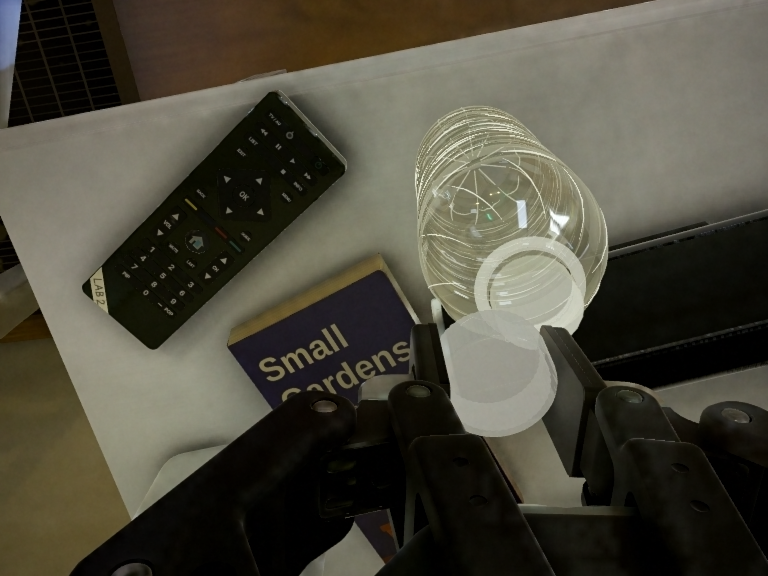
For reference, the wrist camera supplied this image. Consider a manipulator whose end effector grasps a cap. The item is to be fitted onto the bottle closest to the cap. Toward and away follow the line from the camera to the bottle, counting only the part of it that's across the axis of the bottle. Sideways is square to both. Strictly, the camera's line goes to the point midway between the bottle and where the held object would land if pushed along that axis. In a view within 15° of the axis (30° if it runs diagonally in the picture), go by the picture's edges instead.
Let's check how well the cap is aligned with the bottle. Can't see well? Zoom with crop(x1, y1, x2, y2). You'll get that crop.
crop(380, 170, 700, 490)
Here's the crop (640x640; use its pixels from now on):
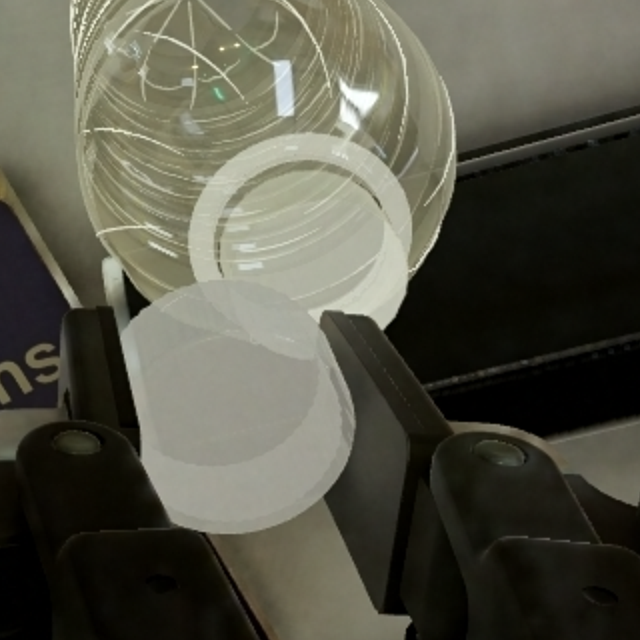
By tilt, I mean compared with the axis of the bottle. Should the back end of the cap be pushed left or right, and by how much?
Left, 2°
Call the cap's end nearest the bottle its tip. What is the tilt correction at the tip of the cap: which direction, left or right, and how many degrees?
Right, 2°
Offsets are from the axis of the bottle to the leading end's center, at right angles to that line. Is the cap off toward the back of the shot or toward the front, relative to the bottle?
Toward the back
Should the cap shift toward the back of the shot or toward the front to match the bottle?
Toward the front
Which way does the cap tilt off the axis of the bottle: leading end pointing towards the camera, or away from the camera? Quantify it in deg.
1 degree towards
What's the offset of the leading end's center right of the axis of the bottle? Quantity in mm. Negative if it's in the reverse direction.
-16
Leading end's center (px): [218, 381]
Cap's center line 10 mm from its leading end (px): [231, 423]
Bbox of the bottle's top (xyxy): [229, 199, 408, 360]
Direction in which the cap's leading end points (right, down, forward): [0.00, -0.40, 0.92]
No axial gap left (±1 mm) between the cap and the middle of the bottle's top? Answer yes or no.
No
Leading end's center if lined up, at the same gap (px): [338, 327]
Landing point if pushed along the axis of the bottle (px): [207, 332]
